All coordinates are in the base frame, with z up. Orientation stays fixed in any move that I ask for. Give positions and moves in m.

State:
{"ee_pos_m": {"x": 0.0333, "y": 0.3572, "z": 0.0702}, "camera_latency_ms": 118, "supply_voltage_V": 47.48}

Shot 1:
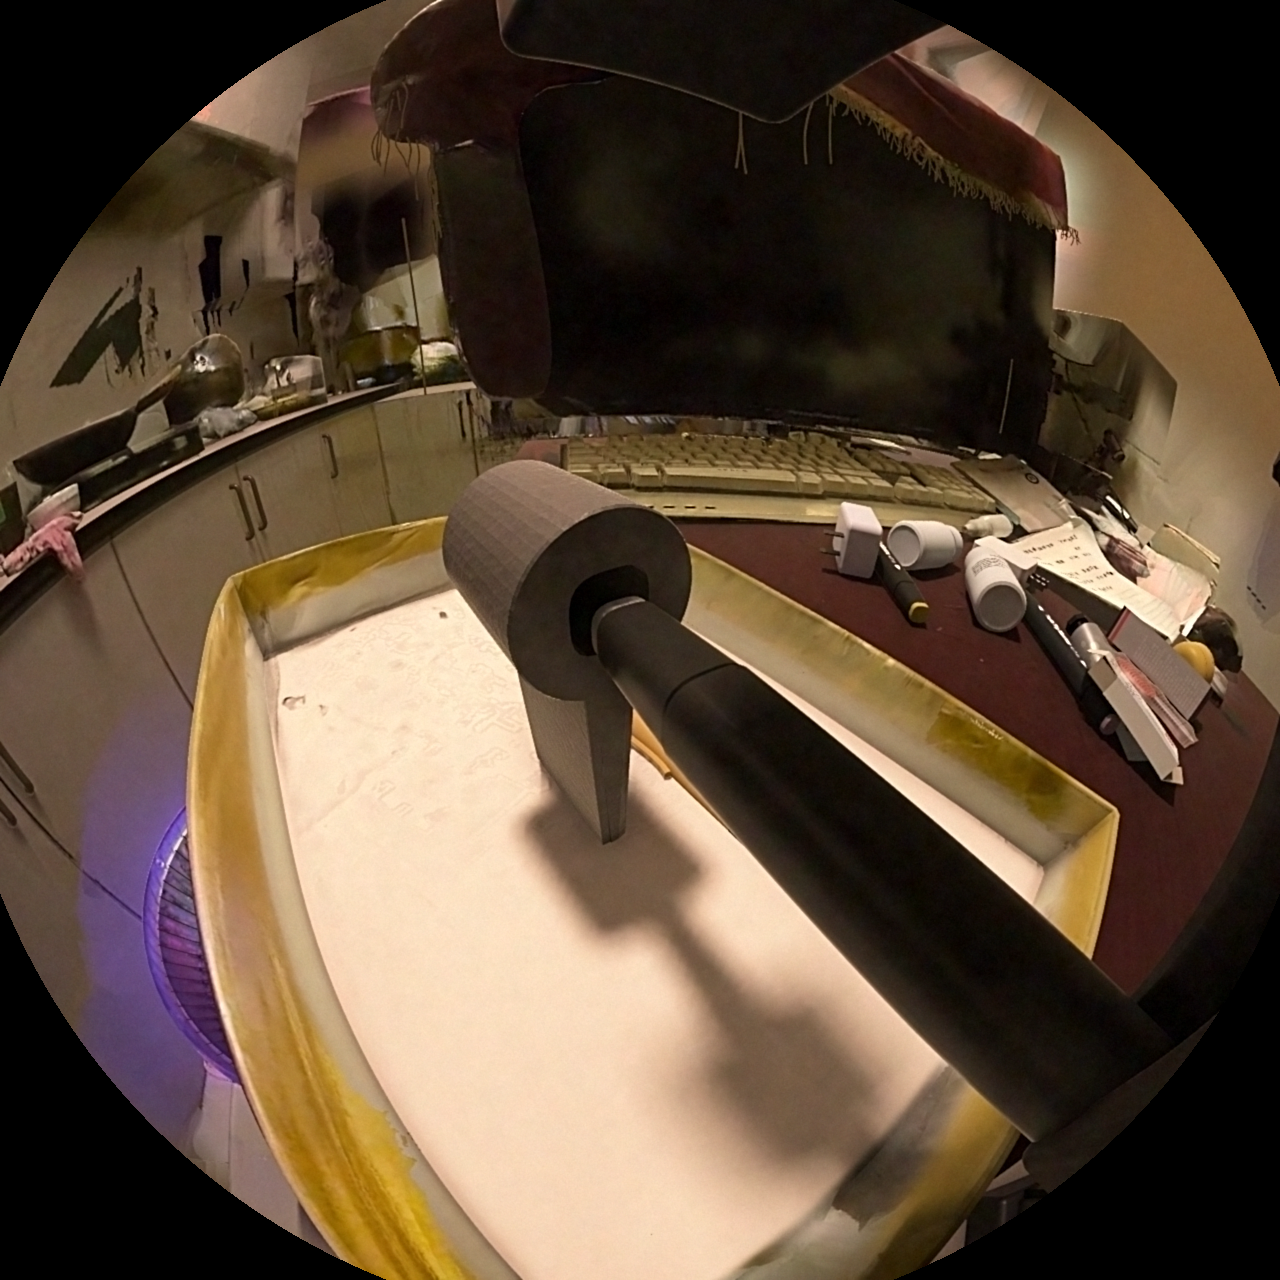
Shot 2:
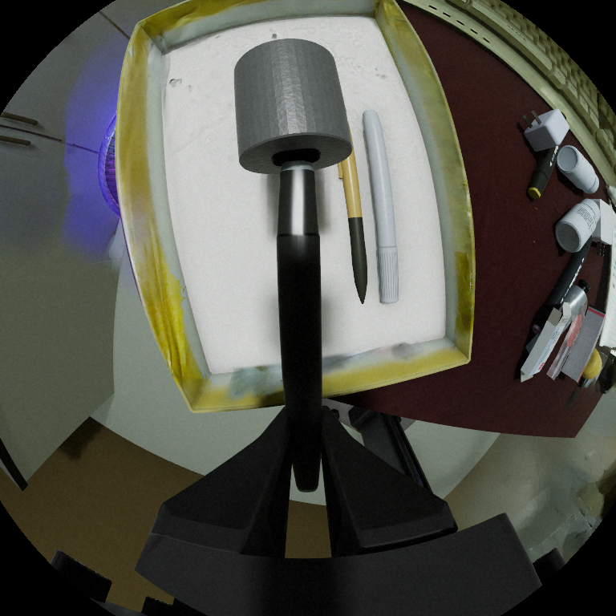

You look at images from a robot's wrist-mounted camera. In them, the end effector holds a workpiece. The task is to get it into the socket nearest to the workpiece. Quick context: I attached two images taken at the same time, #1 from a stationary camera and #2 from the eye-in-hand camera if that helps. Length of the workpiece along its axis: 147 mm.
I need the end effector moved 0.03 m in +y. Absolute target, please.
{"x": 0.0333, "y": 0.3872, "z": 0.0702}
